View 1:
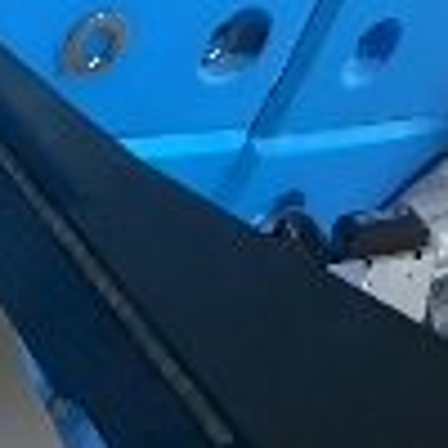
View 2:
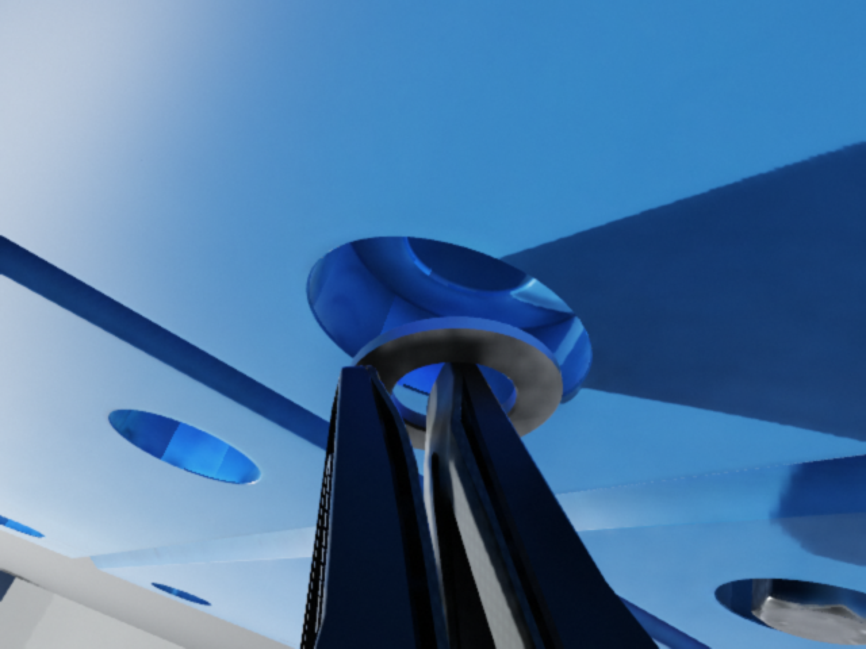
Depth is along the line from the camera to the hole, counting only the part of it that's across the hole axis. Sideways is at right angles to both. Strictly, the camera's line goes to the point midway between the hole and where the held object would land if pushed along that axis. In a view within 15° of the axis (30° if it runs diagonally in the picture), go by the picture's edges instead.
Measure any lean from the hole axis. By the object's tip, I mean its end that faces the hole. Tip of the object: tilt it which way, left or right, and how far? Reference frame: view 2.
15° to the right
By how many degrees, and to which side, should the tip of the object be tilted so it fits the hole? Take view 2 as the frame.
15° to the right
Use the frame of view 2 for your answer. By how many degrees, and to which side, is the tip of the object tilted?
15° to the left
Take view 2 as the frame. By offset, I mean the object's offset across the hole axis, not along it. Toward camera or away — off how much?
4.2 mm away from the camera.
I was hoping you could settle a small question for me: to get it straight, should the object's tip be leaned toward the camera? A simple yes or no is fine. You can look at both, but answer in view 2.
Yes
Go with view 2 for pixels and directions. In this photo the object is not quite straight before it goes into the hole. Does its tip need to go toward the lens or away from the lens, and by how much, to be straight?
Toward the lens, 10°
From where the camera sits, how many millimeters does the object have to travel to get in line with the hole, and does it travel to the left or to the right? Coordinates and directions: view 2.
3.4 mm, to the left
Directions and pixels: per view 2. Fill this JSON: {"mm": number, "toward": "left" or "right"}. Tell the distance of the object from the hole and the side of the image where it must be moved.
{"mm": 3.4, "toward": "left"}
